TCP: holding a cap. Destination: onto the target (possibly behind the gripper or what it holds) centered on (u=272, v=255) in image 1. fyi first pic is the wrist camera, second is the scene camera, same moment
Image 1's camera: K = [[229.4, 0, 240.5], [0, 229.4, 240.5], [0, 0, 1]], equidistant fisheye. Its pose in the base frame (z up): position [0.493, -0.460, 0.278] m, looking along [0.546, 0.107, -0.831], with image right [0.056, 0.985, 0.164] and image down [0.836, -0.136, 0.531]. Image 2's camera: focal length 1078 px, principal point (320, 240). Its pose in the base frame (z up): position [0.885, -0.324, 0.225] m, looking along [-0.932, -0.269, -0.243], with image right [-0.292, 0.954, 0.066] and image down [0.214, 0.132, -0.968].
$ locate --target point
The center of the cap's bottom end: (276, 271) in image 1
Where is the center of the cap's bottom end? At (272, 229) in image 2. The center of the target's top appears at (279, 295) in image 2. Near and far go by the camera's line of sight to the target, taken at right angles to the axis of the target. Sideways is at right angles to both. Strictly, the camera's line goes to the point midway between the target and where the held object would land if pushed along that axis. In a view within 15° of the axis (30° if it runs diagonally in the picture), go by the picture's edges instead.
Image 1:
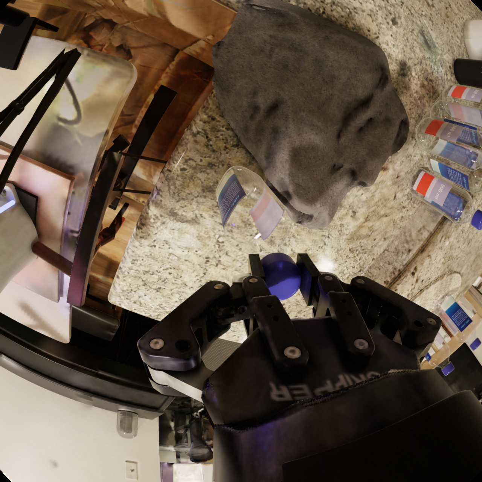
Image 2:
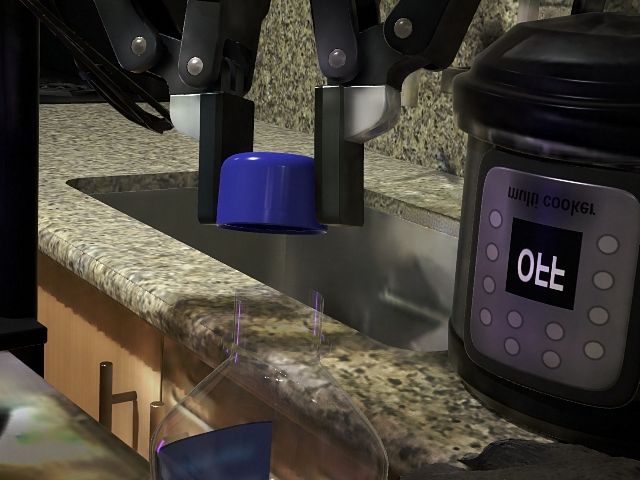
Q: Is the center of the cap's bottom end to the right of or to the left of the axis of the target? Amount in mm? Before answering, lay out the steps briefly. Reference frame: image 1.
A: Leading end at (276, 271), target at (272, 255)
Gap along the axis ≈ 19.2 mm
Pushed straight on, it lands at (269, 257)
Its miss has a component of 3.8 px to the left
Scale that way ≈ 1.22 px/mm
Offset = 3.8 / 1.22 = 3.1 mm
=> left, 3.1 mm
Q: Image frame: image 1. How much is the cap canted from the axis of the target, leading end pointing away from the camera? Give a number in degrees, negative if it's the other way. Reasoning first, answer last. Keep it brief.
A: If it were straight, the cap would be seen about 44° from end-on
It's seen about 26° from end-on
Its back end leans 44 - 26 = 18° nearer to the camera, so its leading end points further from the camera
=> 18
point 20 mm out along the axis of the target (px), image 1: (280, 271)
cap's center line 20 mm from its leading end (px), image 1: (281, 283)
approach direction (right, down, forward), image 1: [-0.16, -0.53, 0.83]
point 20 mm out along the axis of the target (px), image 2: (283, 227)
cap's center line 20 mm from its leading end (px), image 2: (276, 158)
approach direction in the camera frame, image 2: [-0.07, 0.97, 0.24]
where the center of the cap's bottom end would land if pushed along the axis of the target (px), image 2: (268, 295)
